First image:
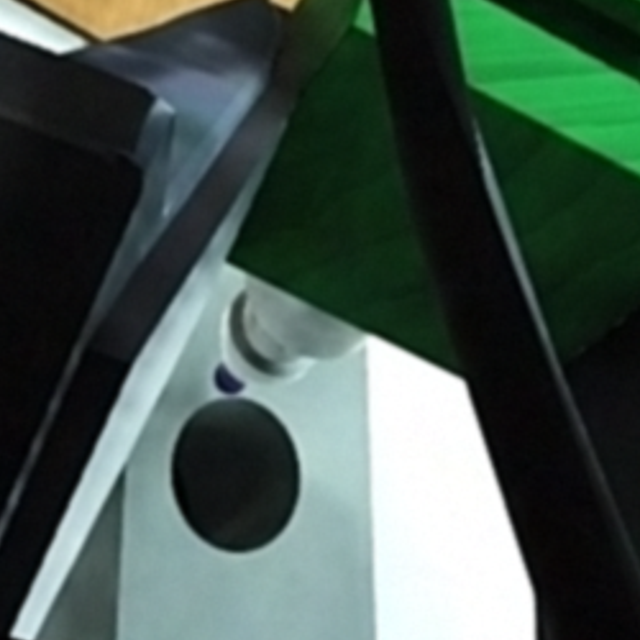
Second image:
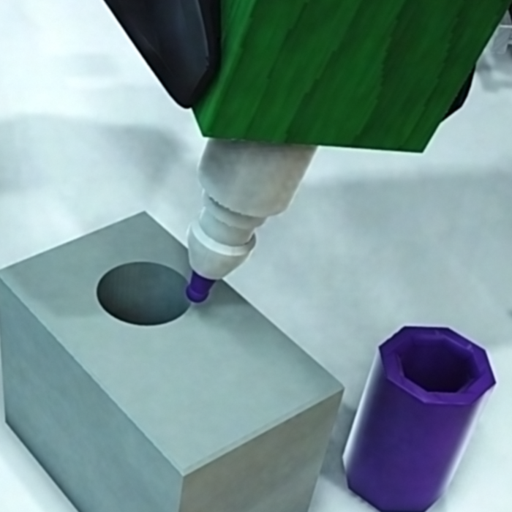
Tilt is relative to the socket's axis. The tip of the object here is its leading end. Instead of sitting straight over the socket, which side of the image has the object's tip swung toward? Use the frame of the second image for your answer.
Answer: Left
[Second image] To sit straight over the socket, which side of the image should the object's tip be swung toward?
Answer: Right
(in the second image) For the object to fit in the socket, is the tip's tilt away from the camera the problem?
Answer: Yes
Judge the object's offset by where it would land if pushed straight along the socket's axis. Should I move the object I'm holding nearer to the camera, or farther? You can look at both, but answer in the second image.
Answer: I should move it farther.
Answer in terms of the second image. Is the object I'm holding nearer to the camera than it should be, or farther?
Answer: It's nearer than it should be.
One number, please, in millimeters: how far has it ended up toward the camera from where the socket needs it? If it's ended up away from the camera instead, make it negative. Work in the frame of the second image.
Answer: +4 mm
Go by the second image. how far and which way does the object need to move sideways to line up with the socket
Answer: 8 mm left
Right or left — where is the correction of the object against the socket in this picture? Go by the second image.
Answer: Left
